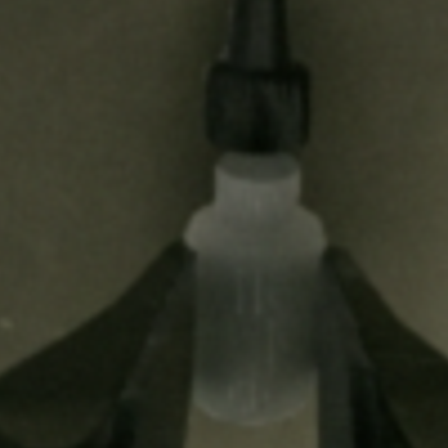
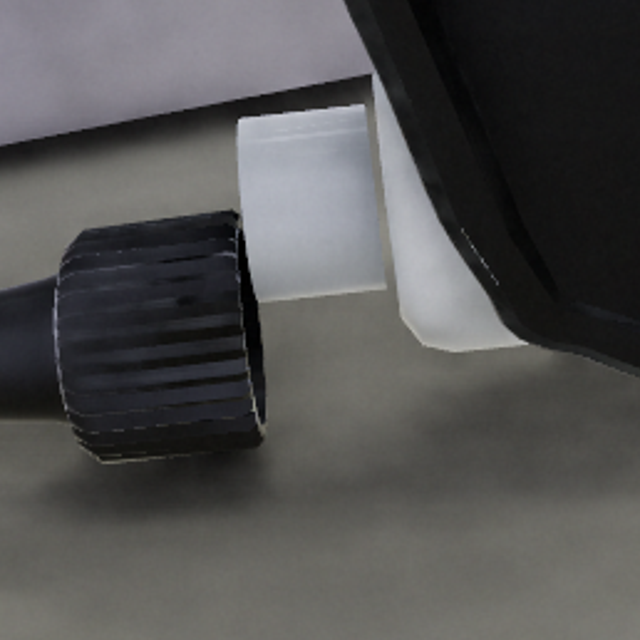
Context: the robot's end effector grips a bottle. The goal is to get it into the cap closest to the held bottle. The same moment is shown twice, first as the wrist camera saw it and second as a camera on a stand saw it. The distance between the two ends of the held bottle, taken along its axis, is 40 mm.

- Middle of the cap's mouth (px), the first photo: x=256, y=136
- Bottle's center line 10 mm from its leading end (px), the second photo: x=403, y=192
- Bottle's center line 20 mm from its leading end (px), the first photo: x=253, y=283
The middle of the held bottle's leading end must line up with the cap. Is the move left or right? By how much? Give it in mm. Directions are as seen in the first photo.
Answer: 0.4 mm left
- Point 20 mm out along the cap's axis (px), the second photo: x=553, y=287
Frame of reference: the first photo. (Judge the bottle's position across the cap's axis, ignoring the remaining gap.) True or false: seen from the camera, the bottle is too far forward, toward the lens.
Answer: True
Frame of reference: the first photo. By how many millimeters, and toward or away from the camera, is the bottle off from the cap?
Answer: 8.0 mm toward the camera.
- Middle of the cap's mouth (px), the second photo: x=251, y=324
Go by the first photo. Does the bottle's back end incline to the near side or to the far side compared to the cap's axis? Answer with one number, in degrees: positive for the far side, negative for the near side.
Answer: 1
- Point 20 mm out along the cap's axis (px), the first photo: x=253, y=252
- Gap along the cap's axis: 1.0 mm
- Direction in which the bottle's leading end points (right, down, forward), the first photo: [0.03, -0.90, -0.44]
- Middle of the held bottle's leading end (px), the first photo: x=258, y=164
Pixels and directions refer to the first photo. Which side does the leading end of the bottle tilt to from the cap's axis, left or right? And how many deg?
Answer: 1 deg right
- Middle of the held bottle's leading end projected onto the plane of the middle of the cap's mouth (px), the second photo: x=234, y=211
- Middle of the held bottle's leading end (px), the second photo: x=249, y=209
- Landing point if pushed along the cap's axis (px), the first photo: x=258, y=158
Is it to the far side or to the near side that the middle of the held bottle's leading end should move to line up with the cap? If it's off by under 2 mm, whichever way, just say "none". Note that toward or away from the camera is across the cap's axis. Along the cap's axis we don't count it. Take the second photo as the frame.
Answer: Far side
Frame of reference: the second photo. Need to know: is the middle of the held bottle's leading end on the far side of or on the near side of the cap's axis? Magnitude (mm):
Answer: 3.2 mm to the near side
